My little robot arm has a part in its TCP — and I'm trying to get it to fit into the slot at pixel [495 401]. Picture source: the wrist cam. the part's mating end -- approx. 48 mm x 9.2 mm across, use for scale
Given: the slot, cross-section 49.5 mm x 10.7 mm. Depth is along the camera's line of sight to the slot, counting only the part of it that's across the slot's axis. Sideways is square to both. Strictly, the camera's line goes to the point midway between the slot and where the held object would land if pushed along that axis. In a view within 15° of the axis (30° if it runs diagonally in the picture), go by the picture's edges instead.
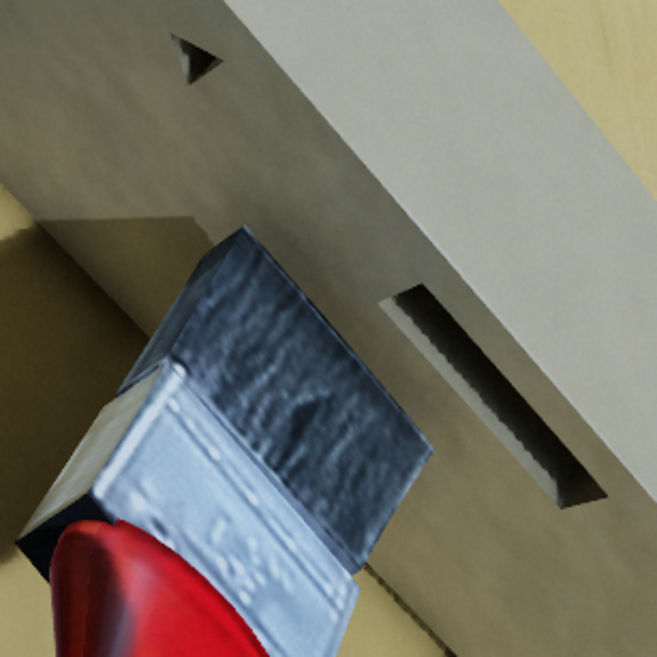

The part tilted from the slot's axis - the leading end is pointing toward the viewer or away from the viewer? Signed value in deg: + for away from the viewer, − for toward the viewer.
23
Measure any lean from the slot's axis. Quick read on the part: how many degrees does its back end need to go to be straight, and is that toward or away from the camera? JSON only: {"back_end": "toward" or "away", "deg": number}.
{"back_end": "away", "deg": 23}
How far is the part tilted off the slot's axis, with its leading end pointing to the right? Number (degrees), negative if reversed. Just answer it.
-5
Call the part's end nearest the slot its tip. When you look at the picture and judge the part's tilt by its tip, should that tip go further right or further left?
The tip should go further right.
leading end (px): (321, 352)
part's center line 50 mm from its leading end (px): (228, 533)
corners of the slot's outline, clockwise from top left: (377, 303), (423, 282), (610, 496), (561, 509)
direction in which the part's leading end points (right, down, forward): [0.13, -0.29, 0.95]
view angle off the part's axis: 29°
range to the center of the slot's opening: 20.8 cm
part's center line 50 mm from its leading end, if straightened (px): (154, 613)
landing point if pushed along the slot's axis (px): (341, 320)
